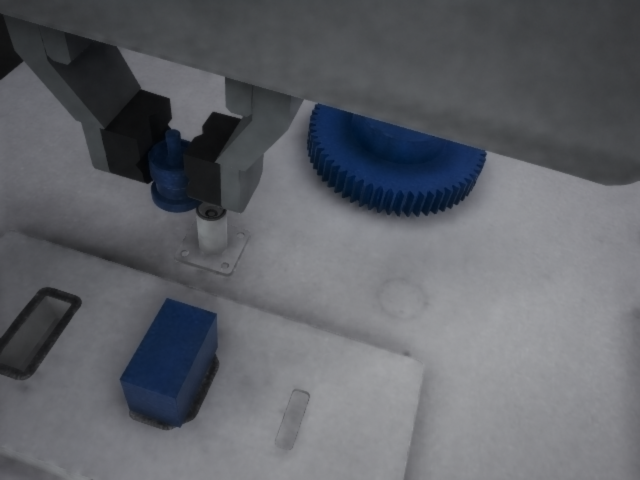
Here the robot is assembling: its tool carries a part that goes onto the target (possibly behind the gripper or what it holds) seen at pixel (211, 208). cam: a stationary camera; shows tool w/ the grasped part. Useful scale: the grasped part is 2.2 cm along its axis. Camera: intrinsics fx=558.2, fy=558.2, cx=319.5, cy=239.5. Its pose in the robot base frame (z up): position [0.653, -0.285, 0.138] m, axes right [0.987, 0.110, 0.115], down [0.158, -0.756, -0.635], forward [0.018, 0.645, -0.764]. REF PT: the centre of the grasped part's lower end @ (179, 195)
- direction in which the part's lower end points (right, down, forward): [-0.12, 0.63, 0.76]
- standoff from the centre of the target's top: 0 mm
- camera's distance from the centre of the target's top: 15.6 cm
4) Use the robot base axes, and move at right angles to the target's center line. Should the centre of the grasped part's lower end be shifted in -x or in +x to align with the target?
+x
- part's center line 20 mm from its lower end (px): (173, 139)
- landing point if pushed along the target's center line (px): (179, 195)
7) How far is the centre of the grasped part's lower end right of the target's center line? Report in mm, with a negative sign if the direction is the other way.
-8
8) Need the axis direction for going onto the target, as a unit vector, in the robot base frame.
[0.00, 0.00, -1.00]
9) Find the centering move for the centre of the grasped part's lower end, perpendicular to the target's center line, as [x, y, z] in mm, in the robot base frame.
[9.7, -2.8, 0.0]
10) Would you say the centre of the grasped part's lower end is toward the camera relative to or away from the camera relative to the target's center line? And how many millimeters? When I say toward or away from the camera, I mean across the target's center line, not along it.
away, 6 mm
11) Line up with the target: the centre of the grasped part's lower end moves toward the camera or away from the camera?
toward
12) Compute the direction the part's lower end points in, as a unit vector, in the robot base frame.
[0.00, 0.00, -1.00]
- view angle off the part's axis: 44 degrees
